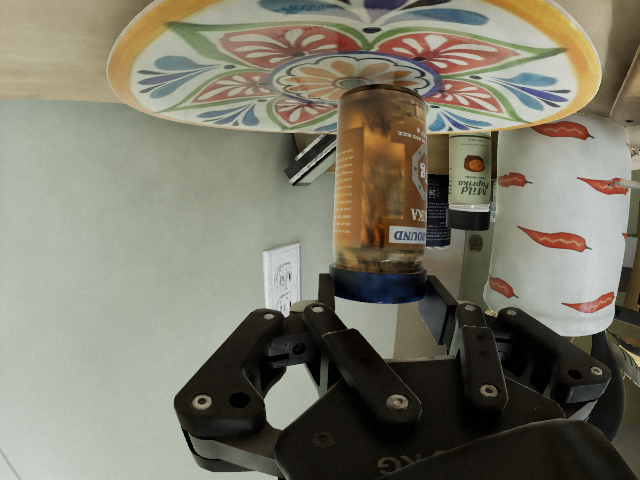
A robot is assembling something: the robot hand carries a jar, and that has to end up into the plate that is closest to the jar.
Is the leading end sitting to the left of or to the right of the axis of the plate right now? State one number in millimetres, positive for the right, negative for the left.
15.5
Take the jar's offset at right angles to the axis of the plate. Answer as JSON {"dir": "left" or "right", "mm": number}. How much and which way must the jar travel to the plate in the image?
{"dir": "left", "mm": 15.5}
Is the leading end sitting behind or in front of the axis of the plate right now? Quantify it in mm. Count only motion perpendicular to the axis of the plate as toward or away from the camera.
Unclear from this view: somewhere between 10.0 mm in front and 0.0 mm. A closer look or another angle would help.
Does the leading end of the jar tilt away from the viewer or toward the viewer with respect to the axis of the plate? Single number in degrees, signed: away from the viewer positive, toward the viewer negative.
9
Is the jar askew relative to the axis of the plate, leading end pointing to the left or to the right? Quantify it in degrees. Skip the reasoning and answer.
1° right
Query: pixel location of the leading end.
(381, 101)
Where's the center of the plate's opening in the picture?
(355, 95)
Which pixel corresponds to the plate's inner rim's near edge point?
(339, 12)
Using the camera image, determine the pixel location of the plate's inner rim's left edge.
(205, 106)
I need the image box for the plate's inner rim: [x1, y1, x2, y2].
[181, 12, 526, 125]
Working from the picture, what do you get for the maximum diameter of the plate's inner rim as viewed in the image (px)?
344
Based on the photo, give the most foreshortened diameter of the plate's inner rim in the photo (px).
112
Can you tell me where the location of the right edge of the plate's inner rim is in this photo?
(510, 107)
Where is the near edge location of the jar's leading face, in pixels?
(383, 82)
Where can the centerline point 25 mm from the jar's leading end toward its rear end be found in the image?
(381, 143)
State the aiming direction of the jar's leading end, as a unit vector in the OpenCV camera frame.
[0.05, -1.00, -0.03]
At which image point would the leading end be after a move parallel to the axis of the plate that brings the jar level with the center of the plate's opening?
(381, 92)
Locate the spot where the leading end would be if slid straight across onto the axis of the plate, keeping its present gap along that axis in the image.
(355, 105)
